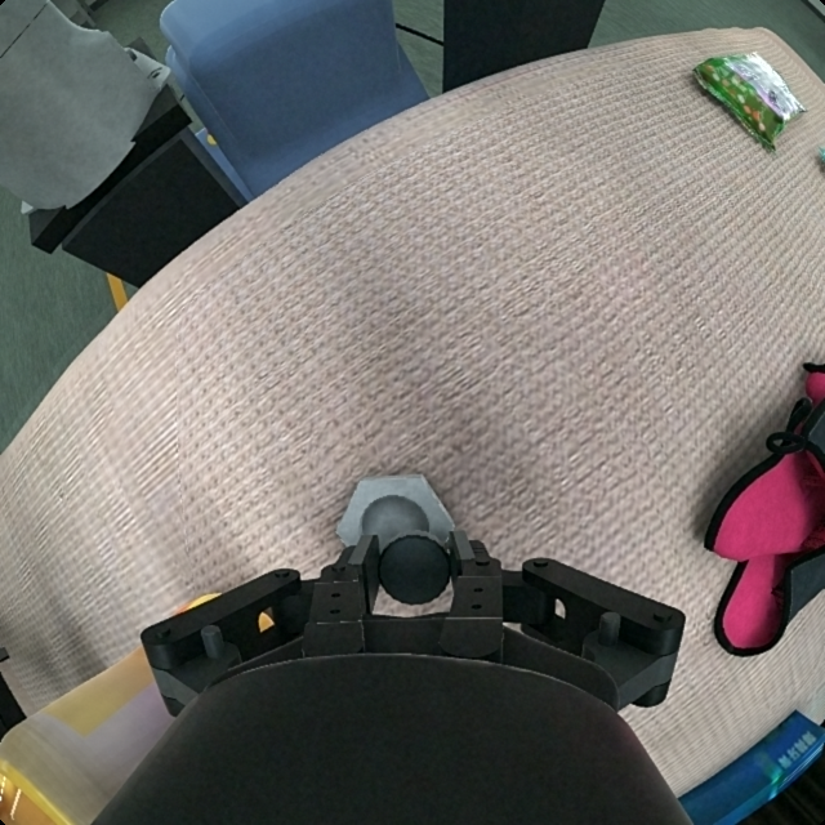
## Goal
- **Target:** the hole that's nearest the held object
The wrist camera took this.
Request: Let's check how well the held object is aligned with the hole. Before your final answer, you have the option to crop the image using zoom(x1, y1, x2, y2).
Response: zoom(330, 460, 500, 630)
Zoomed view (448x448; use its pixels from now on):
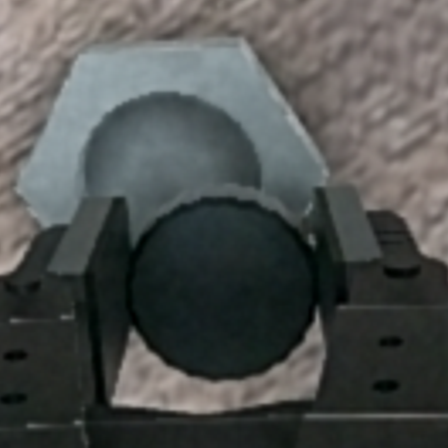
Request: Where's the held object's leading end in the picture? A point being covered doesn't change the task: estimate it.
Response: [224, 273]
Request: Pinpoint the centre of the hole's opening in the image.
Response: [168, 184]
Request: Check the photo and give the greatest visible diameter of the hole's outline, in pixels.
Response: 189 px
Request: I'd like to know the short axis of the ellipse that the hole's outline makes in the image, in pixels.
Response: 179 px
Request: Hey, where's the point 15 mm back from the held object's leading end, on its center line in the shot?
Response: [221, 293]
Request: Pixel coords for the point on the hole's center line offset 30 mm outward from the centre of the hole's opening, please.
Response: [151, 229]
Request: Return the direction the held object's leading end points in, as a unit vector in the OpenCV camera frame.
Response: [0.03, 0.17, 0.99]
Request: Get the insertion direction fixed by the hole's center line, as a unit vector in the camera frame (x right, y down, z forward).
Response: [0.04, 0.05, 1.00]
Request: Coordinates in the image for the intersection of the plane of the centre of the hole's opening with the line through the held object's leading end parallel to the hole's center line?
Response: [227, 244]
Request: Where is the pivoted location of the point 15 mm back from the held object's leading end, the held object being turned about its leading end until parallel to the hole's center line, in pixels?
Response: [220, 303]
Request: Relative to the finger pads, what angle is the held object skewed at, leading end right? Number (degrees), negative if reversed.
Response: 0.3
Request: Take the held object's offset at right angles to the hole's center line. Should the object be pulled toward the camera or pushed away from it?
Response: pulled
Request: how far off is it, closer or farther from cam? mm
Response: farther, 9 mm
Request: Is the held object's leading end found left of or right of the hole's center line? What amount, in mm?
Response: right, 13 mm
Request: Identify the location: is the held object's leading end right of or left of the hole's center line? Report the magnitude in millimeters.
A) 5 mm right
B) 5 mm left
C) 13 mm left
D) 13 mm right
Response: D
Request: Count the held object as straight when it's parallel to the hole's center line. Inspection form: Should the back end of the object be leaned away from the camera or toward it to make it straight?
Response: The back end should be leaned 6.9° away from the camera.
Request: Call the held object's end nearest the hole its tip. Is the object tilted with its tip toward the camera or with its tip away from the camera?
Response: It's tilted 6.9° with its tip away from the camera.
